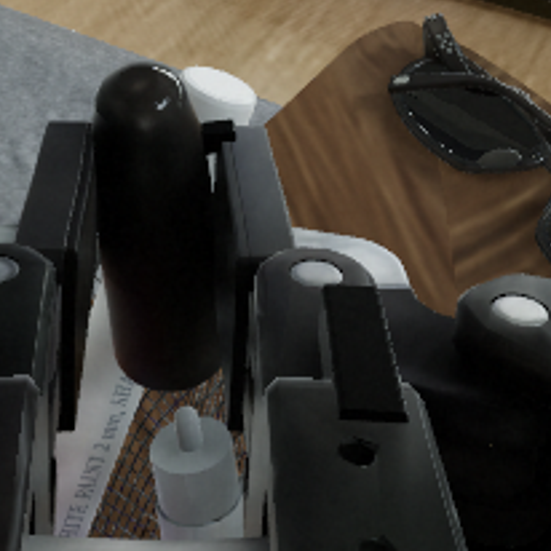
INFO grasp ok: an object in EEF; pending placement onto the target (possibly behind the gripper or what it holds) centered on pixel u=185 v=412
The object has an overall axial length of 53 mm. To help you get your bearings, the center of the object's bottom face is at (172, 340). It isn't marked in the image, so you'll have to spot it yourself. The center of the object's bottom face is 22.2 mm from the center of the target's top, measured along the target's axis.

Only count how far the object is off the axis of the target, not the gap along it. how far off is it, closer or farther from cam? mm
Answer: closer, 2.1 mm
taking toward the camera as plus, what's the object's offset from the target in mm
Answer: +2.1 mm
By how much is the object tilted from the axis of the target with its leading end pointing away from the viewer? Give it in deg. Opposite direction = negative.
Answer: 0
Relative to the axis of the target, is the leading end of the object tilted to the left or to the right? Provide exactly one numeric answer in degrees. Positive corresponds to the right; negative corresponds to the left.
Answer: -1
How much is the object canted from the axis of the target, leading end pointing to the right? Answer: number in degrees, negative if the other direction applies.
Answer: -1
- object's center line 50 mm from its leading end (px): (141, 94)
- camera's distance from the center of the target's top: 19.3 cm
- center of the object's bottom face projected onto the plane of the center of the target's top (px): (186, 423)
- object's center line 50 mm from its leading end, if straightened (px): (132, 97)
